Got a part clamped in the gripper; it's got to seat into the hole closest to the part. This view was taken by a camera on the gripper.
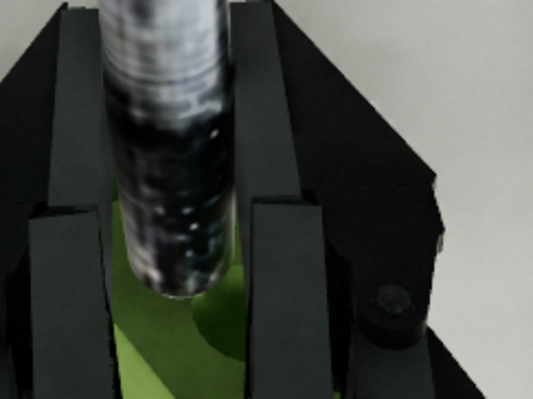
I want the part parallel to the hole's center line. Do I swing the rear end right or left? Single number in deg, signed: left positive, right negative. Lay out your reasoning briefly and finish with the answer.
Leading end at (182, 264)
30 mm back along its center line: (172, 127)
If it were straight, that would be at (203, 126)
The difference has a component of 30.4 px left
At about 6.88 px/mm, that's 30.4 / 6.88 = 4.4 mm
Its rear end leans asin(4.4 / 30) = 8° that way, so its leading end points right
Final answer: -8
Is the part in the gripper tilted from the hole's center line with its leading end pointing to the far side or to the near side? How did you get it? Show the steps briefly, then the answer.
Leading end at (182, 264)
30 mm back along its center line: (172, 127)
If it were straight, that would be at (203, 126)
The difference has a component of 5.8 px to the near side
At about 4.84 px/mm, that's 5.8 / 4.84 = 1.2 mm
Its rear end leans asin(1.2 / 30) = 2° that way, so its leading end points to the far side
Final answer: far side
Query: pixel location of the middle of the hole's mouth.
(249, 312)
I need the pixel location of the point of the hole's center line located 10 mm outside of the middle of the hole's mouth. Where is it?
(257, 271)
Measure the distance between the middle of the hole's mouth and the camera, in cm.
20.7 cm
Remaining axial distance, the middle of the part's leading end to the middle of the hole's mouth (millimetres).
9.4 mm
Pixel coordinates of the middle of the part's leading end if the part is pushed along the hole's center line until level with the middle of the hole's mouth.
(176, 302)
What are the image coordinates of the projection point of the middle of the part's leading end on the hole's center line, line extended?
(257, 273)
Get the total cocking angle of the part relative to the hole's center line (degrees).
9 deg
